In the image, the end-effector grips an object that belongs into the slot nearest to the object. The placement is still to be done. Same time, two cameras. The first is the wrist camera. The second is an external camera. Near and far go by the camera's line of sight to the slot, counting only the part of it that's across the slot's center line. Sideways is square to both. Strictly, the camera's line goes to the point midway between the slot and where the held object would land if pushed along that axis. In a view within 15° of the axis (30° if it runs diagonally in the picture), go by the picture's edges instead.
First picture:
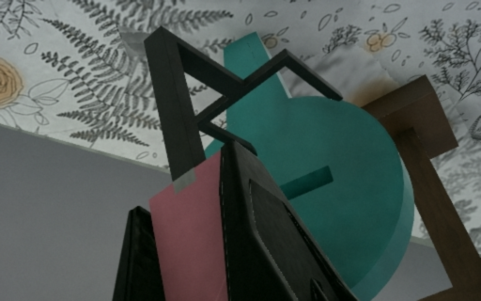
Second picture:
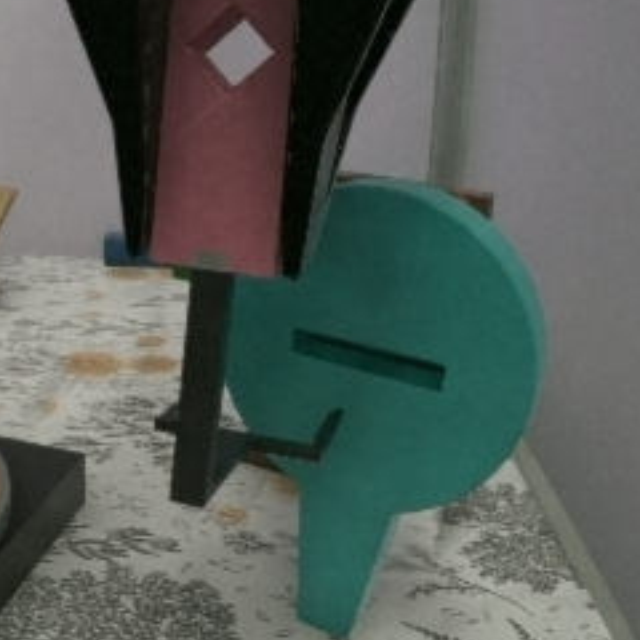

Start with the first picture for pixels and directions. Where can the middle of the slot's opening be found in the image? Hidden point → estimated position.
[276, 196]
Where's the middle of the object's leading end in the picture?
[295, 126]
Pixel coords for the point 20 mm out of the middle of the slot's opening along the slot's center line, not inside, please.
[256, 173]
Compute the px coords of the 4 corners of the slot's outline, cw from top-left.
[224, 209], [328, 165], [333, 181], [227, 226]
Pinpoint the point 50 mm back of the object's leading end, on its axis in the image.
[215, 76]
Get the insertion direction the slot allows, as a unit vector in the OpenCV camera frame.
[0.46, 0.52, 0.72]
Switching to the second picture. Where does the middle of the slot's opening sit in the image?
[366, 359]
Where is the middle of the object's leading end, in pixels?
[269, 401]
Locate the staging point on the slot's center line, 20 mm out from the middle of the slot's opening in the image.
[342, 380]
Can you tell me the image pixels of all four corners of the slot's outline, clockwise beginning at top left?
[294, 327], [446, 365], [441, 392], [291, 352]
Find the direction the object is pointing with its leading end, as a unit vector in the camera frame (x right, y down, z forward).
[0.35, -0.17, 0.92]
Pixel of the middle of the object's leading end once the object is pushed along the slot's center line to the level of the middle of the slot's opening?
[300, 377]
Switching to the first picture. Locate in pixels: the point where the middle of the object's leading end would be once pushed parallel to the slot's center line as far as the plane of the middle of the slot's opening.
[315, 154]
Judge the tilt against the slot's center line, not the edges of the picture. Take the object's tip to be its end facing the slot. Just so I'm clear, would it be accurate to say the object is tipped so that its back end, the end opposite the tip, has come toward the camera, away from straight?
Yes
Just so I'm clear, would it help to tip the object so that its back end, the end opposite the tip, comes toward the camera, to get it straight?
No
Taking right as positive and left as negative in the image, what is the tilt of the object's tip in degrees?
15°
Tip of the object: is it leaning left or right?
Right.
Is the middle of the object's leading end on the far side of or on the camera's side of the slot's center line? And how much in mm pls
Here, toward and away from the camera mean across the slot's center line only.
Far side, 5 mm
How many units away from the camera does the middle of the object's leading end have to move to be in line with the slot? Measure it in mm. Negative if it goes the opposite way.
-5
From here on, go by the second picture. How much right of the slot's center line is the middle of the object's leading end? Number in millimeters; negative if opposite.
-22
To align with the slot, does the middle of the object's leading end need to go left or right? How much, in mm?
Right, 22 mm
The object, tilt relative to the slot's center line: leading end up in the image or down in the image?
Down
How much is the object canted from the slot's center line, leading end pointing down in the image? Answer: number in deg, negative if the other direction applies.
7
